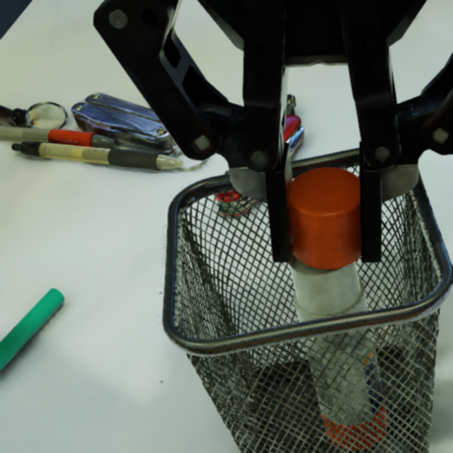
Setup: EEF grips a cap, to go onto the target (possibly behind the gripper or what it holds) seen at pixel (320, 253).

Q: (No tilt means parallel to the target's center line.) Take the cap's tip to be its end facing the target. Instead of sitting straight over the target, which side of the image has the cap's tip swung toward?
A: Left

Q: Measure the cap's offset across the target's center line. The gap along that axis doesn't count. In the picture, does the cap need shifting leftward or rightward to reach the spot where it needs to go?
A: It needs shifting leftward.

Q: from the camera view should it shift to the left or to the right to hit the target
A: to the left

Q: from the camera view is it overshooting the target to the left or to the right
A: to the right

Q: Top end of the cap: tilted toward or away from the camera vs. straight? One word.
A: toward

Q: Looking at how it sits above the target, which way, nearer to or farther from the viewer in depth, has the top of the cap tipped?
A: Toward the viewer

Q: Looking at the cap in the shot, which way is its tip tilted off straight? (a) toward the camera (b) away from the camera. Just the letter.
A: b

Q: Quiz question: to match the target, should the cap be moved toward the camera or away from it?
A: Toward it

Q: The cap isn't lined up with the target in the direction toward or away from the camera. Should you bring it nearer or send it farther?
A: Nearer
